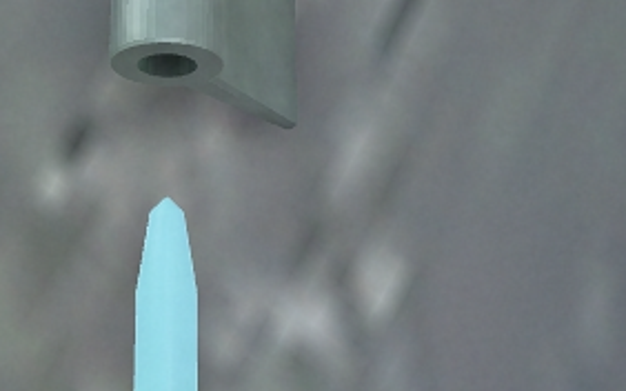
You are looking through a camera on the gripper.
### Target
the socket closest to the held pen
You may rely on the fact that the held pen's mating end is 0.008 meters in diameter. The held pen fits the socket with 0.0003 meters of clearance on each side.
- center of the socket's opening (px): [167, 65]
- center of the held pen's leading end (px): [167, 196]
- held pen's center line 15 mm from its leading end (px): [166, 308]
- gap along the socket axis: 20 mm
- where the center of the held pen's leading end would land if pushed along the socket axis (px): [168, 55]
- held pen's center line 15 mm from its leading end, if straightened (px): [165, 308]
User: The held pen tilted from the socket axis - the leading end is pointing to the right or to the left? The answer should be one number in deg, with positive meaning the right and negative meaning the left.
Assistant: 0
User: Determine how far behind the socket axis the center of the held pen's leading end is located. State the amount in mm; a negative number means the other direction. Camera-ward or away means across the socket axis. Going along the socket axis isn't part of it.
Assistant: -4
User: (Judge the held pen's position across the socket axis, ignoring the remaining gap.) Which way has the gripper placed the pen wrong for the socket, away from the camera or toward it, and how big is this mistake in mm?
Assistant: Toward the camera, 4 mm.
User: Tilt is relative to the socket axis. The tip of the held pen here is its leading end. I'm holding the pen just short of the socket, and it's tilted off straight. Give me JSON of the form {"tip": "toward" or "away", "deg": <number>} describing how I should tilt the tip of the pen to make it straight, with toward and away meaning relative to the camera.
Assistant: {"tip": "away", "deg": 5}
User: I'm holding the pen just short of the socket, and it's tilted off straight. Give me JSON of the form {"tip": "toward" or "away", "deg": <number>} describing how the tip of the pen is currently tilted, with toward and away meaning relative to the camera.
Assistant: {"tip": "toward", "deg": 5}
